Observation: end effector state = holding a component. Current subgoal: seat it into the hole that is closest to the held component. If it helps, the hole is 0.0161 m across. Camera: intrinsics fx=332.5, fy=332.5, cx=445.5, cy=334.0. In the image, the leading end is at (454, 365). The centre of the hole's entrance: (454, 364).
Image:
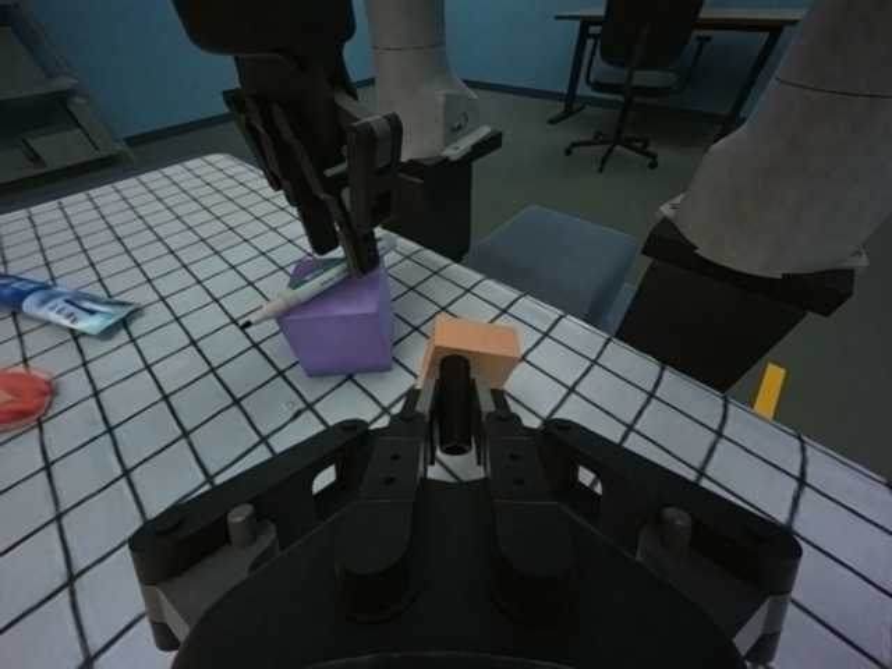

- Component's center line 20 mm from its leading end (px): (455, 402)
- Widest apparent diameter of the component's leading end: 31 px
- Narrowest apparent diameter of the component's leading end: 18 px
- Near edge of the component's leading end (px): (454, 356)
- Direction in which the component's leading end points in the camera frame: [0.01, -0.75, 0.66]
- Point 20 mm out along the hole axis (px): (454, 399)
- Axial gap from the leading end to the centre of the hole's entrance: 5.2 mm
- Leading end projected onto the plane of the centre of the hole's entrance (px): (454, 357)
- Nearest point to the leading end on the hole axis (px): (454, 373)

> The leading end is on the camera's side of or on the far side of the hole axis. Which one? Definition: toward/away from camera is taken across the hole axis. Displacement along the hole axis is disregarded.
Camera's side

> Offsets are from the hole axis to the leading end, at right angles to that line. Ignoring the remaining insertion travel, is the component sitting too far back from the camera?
No.
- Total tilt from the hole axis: 2 deg
